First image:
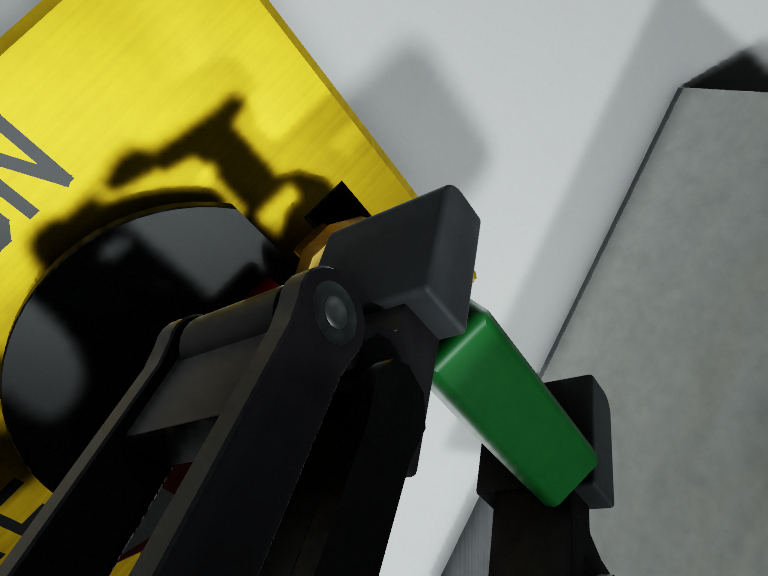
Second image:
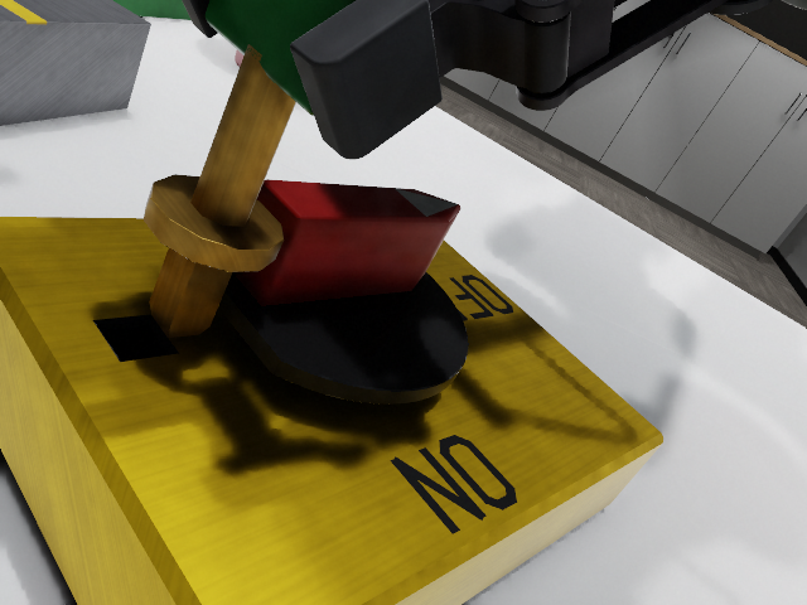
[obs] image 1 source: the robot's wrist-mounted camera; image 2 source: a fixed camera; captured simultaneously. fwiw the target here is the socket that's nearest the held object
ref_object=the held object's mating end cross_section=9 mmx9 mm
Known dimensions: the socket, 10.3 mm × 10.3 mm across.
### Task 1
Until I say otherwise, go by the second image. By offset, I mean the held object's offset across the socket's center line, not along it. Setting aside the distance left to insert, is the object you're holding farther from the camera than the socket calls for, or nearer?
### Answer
Farther
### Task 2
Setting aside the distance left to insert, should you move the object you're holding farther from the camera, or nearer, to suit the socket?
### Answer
Nearer
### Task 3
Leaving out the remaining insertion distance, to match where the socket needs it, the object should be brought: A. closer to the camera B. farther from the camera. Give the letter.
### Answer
A
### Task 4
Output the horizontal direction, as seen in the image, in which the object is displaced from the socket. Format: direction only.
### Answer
right
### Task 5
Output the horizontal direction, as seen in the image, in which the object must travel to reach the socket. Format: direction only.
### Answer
left
